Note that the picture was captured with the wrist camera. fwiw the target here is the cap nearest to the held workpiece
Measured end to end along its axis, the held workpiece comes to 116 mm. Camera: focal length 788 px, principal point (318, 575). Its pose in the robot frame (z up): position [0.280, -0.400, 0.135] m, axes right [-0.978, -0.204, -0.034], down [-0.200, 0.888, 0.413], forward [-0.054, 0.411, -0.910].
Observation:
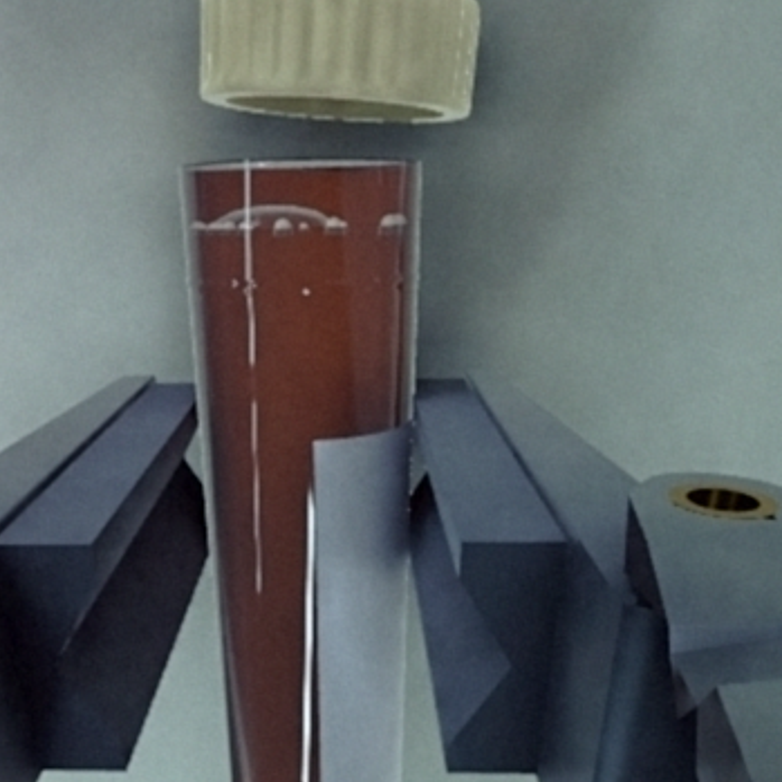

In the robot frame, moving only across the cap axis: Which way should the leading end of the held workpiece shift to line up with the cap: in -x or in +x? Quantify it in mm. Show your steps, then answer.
Move right ≈ 3.9 mm, along [-0.99, -0.15, -0.04]
Move away from the camera ≈ 16.8 mm, along [0.04, -0.02, -1.00]
x: 3.9 × -0.99 + 16.8 × 0.04 = -3.2 mm
Final answer: -x, 3.2 mm

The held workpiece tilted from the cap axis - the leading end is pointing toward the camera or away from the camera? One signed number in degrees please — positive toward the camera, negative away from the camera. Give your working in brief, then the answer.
If it were straight, the held workpiece would be seen about 88° from end-on
It's seen about 87° from end-on
Its back end leans 88 - 87 = 1° toward the camera, so its leading end points away from the camera
Final answer: -1

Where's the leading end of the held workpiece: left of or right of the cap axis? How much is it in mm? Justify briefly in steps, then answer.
Leading end at (299, 164), cap at (334, 108)
Gap along the axis ≈ 7.2 mm
Pushed straight in, it lands at (303, 90)
Its miss has a component of 32.3 px left
Scale that way ≈ 8.37 px/mm
Offset = 32.3 / 8.37 = 3.9 mm
Final answer: left, 3.9 mm

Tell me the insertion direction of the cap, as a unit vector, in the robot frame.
[0.14, -0.99, 0.02]

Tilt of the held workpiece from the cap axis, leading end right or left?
left

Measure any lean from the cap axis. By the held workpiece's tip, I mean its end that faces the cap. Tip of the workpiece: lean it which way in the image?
Right

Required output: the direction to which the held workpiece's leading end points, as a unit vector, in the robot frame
[0.22, -0.98, 0.00]
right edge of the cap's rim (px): (443, 115)
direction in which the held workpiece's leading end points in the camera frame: [-0.02, -0.91, -0.41]
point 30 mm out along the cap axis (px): (320, 346)
